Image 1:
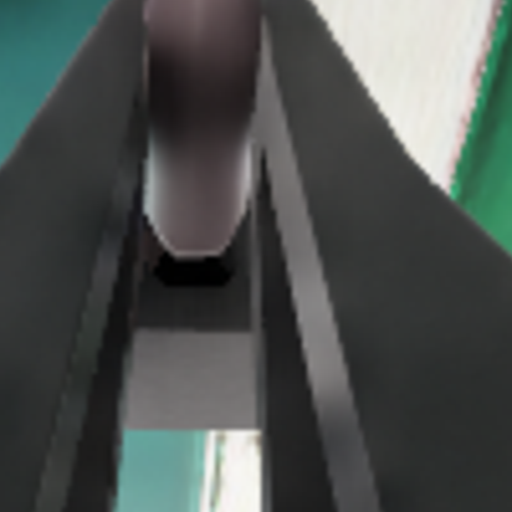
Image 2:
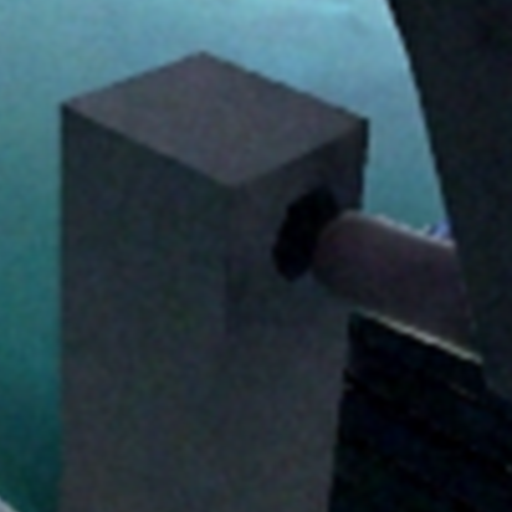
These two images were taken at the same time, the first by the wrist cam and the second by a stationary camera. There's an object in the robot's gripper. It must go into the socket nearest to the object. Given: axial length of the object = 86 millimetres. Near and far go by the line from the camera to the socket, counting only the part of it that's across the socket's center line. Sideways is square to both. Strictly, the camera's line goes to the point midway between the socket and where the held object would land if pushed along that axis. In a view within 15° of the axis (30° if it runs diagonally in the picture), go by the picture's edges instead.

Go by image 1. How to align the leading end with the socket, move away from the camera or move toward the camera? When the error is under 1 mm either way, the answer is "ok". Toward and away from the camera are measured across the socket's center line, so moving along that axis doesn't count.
ok

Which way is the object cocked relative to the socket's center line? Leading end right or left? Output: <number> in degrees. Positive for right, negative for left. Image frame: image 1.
0

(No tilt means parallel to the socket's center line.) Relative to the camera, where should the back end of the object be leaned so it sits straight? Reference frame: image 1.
Away from the camera

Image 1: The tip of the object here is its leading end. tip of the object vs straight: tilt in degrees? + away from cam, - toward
+6°
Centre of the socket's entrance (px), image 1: (193, 246)
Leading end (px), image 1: (195, 225)
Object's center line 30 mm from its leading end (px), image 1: (204, 73)
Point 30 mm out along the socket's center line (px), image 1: (203, 74)
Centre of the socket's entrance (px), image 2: (306, 233)
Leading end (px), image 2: (330, 249)
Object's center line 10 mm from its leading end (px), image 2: (406, 278)
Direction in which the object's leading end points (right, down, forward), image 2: [-0.72, -0.21, 0.66]
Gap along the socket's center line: 3.5 mm
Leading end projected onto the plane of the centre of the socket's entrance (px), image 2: (305, 237)
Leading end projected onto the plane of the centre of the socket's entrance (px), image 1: (194, 242)

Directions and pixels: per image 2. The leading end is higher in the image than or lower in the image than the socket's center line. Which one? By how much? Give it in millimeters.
Lower, 0.4 mm

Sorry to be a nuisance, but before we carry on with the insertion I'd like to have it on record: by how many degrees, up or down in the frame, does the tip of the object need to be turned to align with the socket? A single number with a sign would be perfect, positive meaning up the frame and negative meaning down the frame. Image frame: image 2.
+5°
